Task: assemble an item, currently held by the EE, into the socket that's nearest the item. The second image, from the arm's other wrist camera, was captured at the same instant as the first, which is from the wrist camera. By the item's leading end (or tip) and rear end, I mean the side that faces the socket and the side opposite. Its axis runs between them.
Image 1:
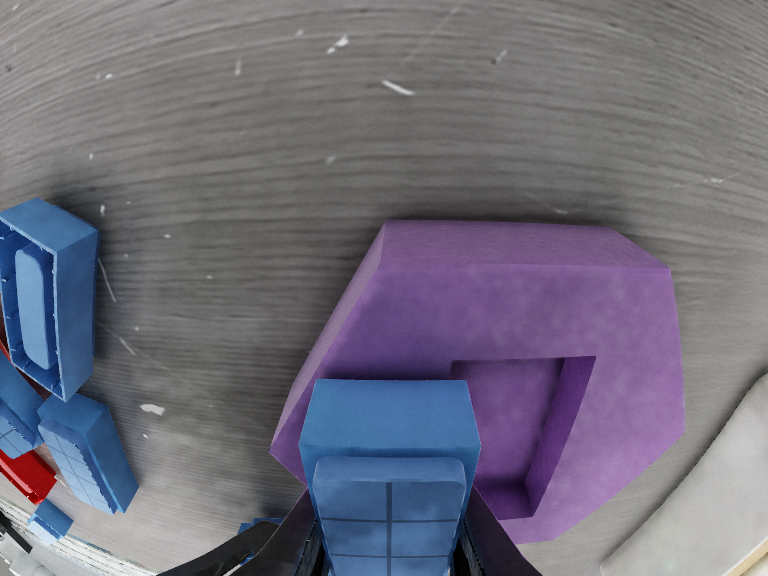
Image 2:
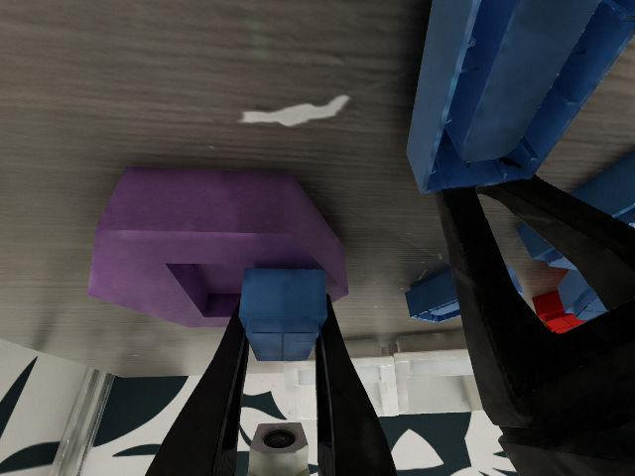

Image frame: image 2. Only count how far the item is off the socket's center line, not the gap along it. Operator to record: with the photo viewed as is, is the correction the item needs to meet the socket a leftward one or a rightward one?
Leftward
